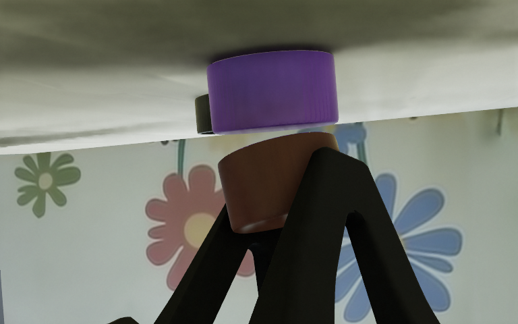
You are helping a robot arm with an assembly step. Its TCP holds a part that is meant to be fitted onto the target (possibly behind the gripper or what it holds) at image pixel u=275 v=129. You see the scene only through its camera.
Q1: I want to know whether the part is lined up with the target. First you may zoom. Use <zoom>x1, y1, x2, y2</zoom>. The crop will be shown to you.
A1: <zoom>140, 70, 390, 320</zoom>
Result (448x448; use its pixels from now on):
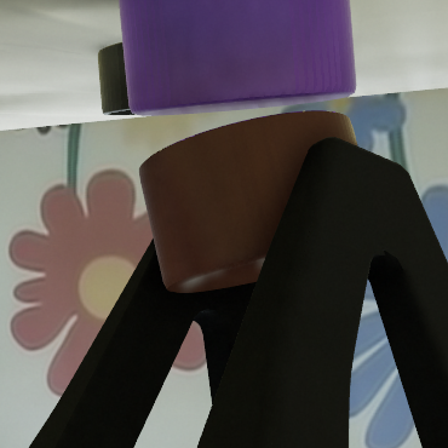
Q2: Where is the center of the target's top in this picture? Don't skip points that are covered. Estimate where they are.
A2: x=243, y=106
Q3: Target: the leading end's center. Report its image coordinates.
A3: x=244, y=147
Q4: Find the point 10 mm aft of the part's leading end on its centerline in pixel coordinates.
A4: x=261, y=218
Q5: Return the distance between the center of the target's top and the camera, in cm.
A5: 13.9 cm
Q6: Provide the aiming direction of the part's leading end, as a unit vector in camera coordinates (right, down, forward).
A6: [-0.23, -0.95, 0.21]
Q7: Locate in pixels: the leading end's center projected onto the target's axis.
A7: x=246, y=147
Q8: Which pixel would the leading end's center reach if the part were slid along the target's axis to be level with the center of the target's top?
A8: x=240, y=105
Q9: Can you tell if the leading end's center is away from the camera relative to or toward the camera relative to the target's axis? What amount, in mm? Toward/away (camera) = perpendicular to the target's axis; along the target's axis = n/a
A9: Can't tell exactly from this view: probably between 13.0 mm toward and 6.0 mm away. I'd look again from closer, or from another side.
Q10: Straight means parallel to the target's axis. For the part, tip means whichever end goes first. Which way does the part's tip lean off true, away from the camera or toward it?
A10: Away
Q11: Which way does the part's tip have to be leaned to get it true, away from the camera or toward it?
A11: Toward
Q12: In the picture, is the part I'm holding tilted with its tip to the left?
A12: Yes
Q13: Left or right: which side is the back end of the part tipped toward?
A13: Right
